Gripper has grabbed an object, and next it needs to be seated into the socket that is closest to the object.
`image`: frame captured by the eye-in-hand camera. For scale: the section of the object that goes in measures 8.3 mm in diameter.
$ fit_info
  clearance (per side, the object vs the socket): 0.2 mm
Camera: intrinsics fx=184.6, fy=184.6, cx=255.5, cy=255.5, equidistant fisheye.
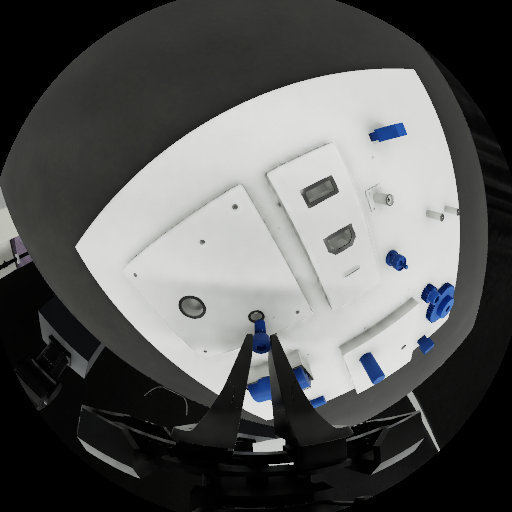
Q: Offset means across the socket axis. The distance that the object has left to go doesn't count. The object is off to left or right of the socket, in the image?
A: Right
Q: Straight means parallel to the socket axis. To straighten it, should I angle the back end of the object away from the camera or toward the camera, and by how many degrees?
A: Away from the camera, 8 degrees
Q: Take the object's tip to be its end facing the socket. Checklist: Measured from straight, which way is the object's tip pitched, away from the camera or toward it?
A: The tip is pitched 8° away from the camera.
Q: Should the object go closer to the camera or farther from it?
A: Closer
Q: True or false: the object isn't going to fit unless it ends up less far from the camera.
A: True
